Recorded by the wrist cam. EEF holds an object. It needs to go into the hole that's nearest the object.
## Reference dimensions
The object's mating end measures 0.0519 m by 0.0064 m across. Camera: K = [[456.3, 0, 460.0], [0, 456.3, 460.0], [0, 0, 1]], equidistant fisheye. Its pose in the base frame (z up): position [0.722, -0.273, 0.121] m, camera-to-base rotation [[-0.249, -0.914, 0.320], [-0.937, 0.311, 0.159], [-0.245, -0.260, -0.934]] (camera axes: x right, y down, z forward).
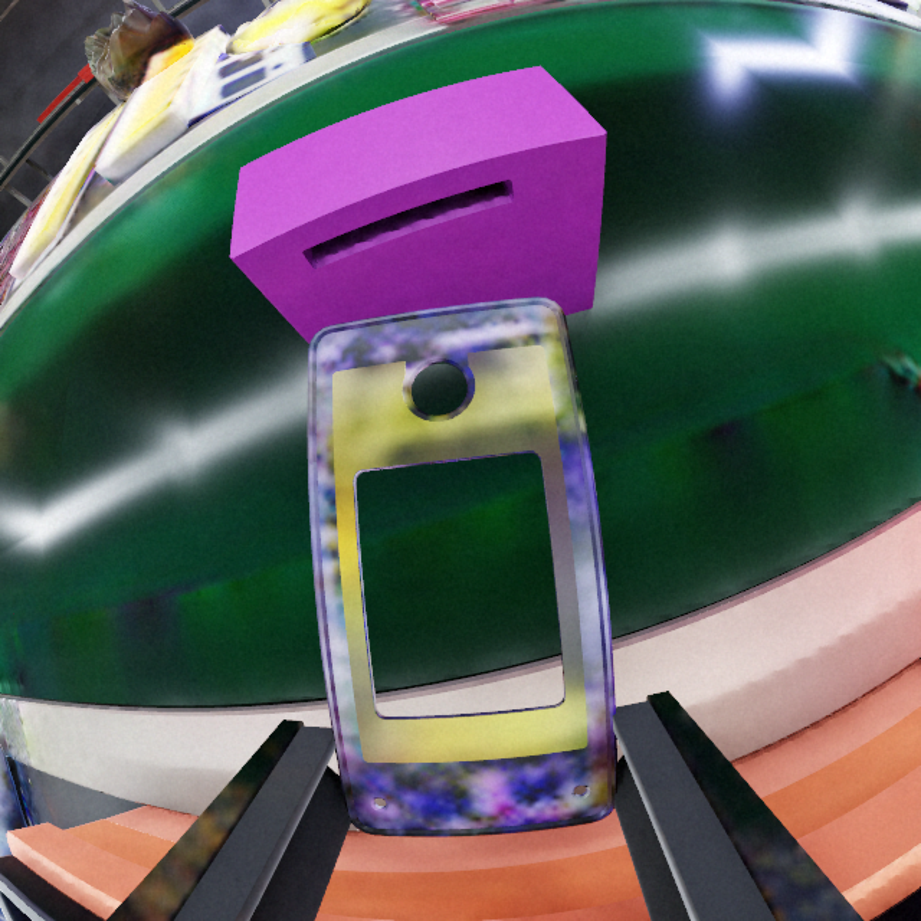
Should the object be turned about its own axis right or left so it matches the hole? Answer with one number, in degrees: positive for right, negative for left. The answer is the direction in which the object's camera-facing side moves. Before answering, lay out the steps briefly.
Across its leading end, its midline runs from [319, 333] to [552, 302]
Matched to the hole, that would run from [323, 337] to [553, 296]
So it's rolled about 5° right
Final answer: -5
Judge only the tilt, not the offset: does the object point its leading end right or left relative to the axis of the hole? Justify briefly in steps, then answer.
Leading end at [433, 314]
50 mm back along its center line: [457, 568]
If it were straight, that would be at [502, 558]
The difference has a component of 48.2 px left
At about 5.86 px/mm, that's 48.2 / 5.86 = 8.2 mm
Its back end leans asin(8.2 / 50) = 9° that way, so its leading end points right
Final answer: Right
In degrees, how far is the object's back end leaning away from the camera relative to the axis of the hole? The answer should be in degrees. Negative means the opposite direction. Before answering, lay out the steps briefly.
If it were straight, the object would be seen about 53° from end-on
It's seen about 60° from end-on
Its back end leans 60 - 53 = 7° farther from the camera, so its leading end points closer to the camera
Final answer: 7
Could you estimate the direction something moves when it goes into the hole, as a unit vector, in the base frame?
[1.00, 0.00, 0.00]
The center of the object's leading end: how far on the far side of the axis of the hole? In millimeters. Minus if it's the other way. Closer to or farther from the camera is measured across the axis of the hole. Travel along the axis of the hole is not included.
0.2
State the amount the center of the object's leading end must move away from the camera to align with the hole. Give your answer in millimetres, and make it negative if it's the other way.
-0.2
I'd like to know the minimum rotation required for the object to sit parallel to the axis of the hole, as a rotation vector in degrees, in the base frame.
[0, 5, 10]
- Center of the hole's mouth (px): [408, 221]
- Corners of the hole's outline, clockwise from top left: [301, 251], [511, 178], [514, 201], [314, 270]
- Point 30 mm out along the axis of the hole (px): [435, 313]
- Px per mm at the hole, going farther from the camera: 3.0
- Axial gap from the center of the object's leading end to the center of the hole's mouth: 30.1 mm
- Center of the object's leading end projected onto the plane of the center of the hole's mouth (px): [406, 223]
